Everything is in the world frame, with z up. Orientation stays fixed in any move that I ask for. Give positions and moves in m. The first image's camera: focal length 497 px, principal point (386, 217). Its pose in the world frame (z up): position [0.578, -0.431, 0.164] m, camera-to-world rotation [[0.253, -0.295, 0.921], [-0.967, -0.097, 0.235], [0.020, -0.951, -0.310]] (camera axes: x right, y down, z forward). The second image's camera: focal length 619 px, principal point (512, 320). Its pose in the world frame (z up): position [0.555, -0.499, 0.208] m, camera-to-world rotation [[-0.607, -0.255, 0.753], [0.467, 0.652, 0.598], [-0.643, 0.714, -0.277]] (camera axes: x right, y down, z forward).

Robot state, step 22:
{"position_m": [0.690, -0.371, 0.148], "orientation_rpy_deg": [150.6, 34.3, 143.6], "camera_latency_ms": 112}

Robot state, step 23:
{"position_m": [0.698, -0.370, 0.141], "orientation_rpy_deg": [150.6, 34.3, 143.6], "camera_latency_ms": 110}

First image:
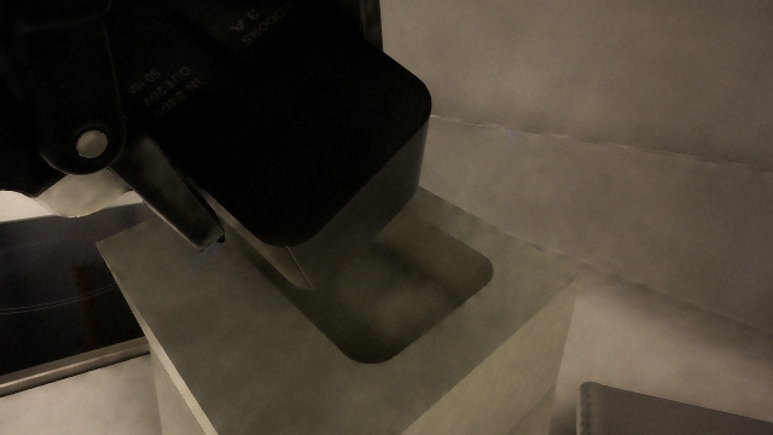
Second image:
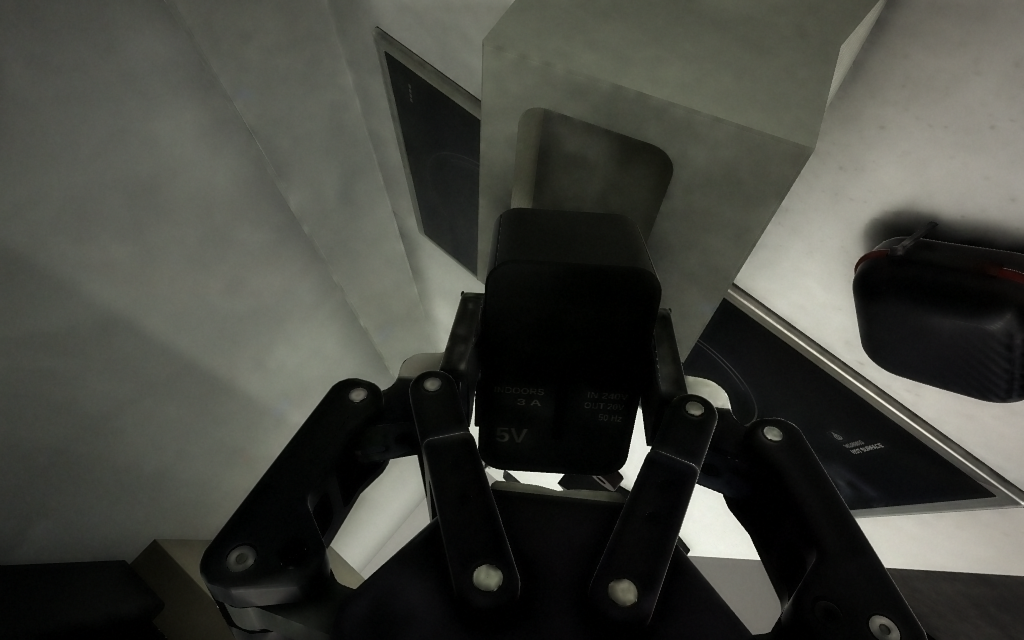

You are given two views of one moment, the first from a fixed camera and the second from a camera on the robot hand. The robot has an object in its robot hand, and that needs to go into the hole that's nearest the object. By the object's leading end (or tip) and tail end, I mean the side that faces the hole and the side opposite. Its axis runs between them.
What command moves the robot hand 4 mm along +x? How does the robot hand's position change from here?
[0.004, 0.000, 0.000]
